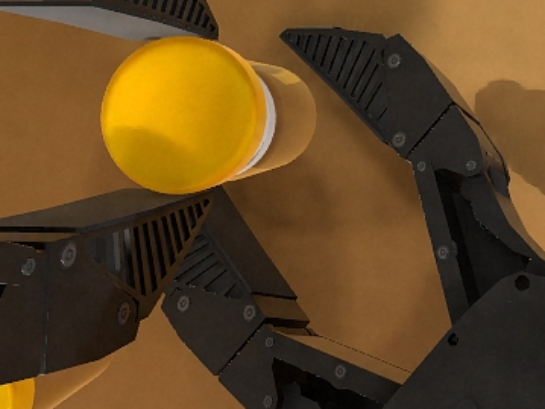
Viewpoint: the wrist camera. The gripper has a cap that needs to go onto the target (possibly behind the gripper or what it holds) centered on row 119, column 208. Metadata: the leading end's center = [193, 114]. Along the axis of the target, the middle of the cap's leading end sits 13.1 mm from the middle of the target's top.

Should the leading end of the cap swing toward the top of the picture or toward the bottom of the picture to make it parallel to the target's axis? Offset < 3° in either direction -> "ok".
ok
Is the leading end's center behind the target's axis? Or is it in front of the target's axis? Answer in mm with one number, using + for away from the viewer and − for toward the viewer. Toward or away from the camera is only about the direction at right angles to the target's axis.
-0.5
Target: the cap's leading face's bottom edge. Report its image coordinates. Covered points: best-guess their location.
[193, 190]
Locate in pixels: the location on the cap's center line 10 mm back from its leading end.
[179, 114]
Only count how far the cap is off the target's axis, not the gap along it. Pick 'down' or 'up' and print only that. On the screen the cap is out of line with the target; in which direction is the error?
up
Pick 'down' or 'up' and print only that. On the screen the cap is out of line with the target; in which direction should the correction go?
down
